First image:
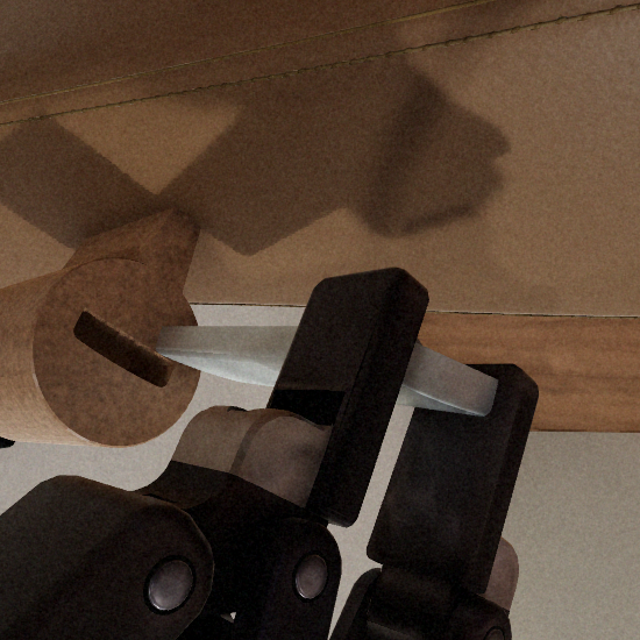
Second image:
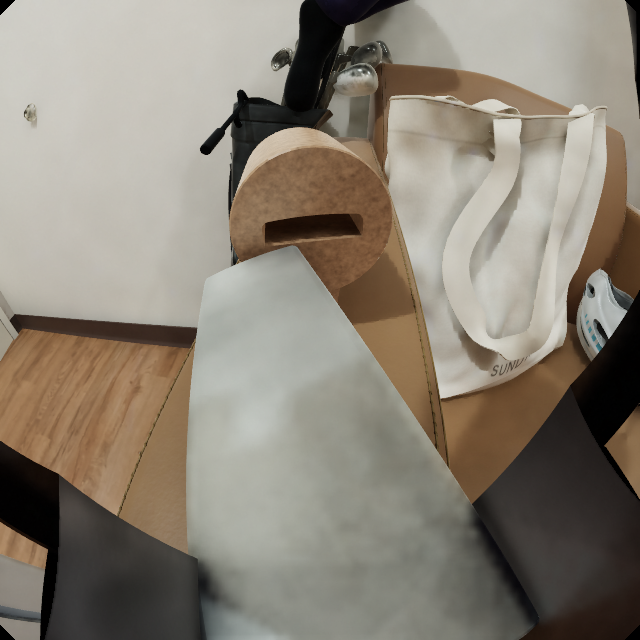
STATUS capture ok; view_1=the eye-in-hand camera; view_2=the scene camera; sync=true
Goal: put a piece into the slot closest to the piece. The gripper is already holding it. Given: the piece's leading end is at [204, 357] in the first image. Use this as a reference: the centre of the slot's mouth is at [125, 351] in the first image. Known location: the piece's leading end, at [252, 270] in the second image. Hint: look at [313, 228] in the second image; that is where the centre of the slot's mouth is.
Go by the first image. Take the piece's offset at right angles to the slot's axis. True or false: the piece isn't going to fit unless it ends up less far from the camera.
True
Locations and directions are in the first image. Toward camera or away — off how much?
20.0 mm away from the camera.
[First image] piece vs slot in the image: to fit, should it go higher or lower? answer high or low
high
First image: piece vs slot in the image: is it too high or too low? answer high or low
low
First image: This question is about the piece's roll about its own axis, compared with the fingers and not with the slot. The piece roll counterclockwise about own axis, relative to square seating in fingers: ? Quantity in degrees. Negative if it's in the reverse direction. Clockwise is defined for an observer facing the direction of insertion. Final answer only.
10
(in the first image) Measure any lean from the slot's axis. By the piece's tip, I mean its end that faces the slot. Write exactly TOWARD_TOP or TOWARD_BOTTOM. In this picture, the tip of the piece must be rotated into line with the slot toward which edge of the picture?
TOWARD_BOTTOM
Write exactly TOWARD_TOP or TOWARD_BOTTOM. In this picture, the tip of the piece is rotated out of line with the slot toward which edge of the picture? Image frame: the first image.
TOWARD_TOP
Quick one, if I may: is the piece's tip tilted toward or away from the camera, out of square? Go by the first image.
Away
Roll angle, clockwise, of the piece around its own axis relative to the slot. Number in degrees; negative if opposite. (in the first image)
-10
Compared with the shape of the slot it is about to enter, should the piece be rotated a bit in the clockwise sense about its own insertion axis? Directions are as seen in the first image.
Yes
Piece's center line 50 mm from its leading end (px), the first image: [305, 365]
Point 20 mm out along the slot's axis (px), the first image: [170, 346]
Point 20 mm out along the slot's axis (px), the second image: [323, 263]
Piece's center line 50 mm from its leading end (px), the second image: [280, 392]
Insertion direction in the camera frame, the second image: [-0.14, -0.66, 0.74]
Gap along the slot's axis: 5.9 mm
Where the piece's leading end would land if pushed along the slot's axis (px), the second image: [253, 260]
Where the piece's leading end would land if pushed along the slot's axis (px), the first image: [192, 358]
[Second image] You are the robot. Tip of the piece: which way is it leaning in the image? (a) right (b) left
b
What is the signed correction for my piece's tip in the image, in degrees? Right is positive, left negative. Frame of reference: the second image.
8°
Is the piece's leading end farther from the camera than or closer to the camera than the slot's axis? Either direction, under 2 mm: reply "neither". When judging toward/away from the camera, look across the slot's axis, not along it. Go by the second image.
Farther
